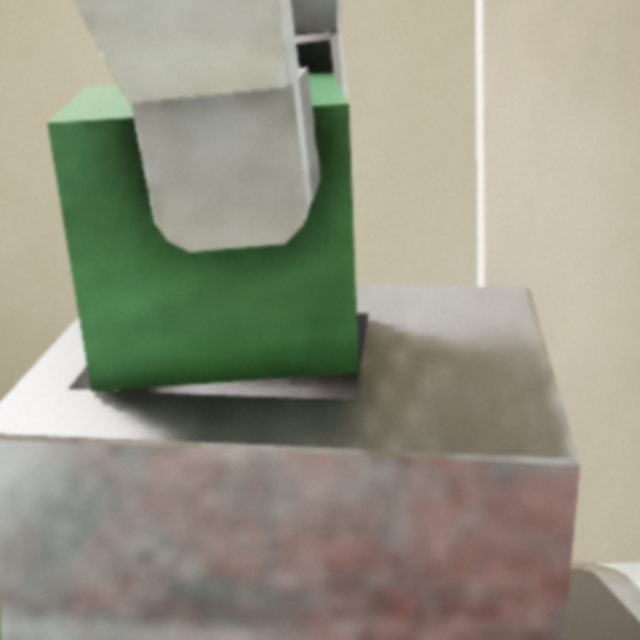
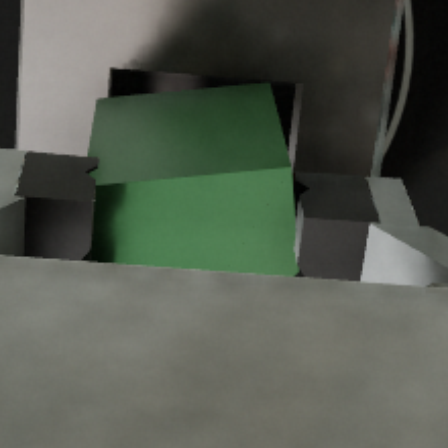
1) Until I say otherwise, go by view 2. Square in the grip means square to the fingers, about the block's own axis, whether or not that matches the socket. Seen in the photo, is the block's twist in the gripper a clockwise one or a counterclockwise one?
It's a counterclockwise twist.

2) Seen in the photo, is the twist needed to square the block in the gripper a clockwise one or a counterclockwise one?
It's a clockwise twist.

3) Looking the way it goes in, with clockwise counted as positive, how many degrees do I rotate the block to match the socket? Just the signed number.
+10

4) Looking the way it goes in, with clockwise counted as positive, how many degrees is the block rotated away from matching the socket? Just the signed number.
-10
